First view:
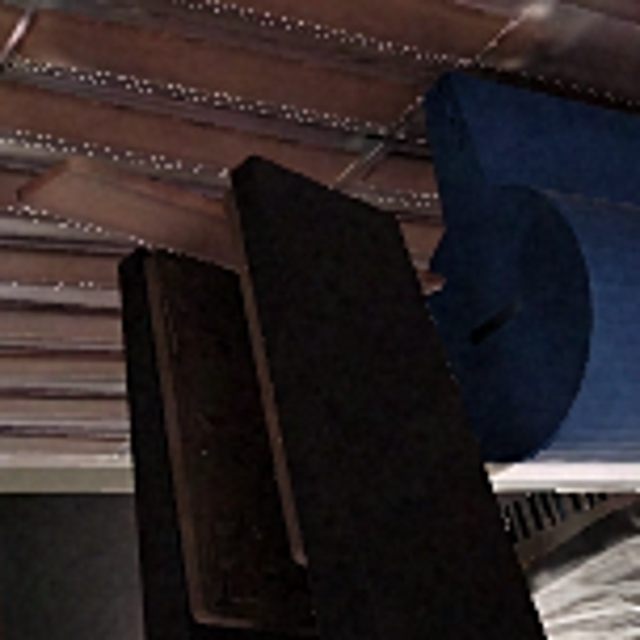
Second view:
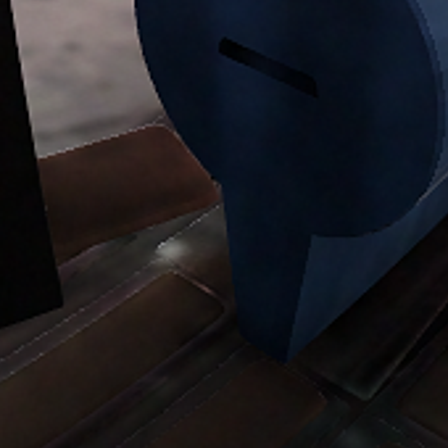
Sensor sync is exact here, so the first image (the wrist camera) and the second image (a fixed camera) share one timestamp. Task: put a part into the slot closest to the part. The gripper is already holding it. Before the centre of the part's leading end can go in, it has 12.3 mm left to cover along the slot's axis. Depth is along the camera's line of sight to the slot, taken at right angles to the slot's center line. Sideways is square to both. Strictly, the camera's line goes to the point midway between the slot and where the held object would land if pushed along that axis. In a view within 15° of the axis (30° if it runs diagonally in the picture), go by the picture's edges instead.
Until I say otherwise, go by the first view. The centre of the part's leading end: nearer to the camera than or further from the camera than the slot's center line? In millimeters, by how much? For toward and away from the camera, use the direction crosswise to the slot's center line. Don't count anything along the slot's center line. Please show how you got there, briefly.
The first view: leading end at [418, 296], slot at [496, 322]
The second view: leading end at [194, 156], slot at [266, 65]
Let g be the gap along the axis, d the offset away from the first view's camera, and s the offset downward in the first view
s ≈ -2.6 mm
In the first view it looks 11.8 mm out along the axis: 0.78 g + 0.63 d + 0.01 s = 11.8
In the second view it looks 4.2 mm across the axis (down is positive): 0.96 d - 0.29 s = 4.2
Solving: g = 12.3 mm, d = 3.6 mm
Final answer: 3.6 mm further

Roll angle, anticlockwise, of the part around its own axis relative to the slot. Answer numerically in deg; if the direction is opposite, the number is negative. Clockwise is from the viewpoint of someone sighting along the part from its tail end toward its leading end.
-5

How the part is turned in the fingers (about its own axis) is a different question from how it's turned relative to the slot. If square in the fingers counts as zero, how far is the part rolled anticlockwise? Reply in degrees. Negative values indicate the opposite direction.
-9

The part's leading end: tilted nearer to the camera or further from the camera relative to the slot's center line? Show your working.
If it were straight, the part would be seen about 55° from end-on
It's seen about 41° from end-on
Its tail end leans 55 - 41 = 14° nearer to the camera, so its leading end points further from the camera
Final answer: further
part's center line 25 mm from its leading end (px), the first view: [299, 260]
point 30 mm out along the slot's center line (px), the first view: [325, 306]
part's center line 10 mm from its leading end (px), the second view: [99, 186]
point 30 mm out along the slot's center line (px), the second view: [29, 198]
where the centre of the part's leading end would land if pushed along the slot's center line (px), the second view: [278, 104]
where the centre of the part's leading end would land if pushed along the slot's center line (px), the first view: [483, 303]

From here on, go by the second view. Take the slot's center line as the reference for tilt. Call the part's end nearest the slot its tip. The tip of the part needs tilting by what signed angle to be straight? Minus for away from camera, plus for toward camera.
-11°
